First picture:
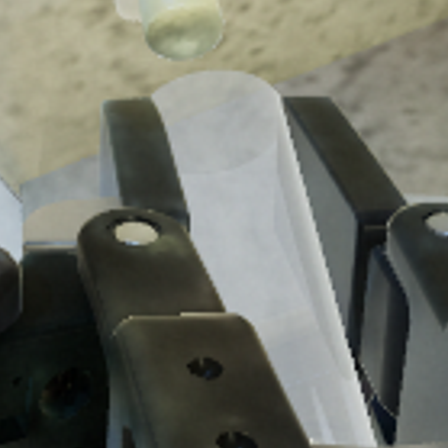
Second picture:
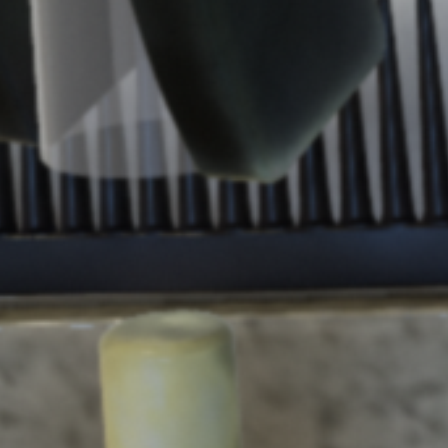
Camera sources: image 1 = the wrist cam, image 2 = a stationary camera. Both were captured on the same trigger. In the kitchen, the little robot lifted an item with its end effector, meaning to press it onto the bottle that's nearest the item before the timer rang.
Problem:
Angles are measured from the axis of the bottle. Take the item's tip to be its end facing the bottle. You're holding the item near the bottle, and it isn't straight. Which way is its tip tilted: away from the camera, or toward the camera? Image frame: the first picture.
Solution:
away

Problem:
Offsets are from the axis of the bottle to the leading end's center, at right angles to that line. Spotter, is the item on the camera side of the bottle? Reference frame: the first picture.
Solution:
No
